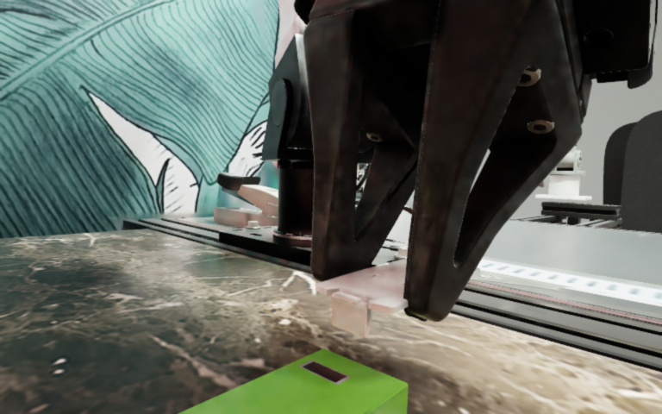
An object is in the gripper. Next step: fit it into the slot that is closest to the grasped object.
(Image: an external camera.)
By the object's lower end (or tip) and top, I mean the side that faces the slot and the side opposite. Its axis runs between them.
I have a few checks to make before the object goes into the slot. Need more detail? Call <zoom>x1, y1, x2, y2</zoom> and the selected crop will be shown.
<zoom>270, 250, 430, 410</zoom>
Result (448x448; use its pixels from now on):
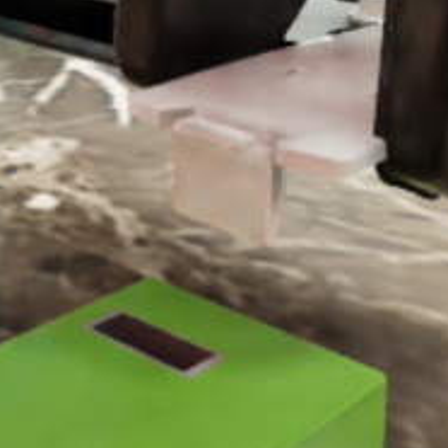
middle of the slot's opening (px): (151, 340)
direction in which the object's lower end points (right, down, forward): [-0.05, 0.99, 0.09]
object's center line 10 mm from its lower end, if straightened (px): (227, 118)
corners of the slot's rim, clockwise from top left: (90, 327), (123, 312), (215, 354), (183, 372)
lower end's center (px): (223, 228)
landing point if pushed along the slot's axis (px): (218, 346)
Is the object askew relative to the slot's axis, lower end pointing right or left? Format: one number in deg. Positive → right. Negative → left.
-0.6
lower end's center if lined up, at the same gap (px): (156, 222)
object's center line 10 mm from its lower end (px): (229, 119)
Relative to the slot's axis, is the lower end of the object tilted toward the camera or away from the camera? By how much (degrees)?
away, 1.3°
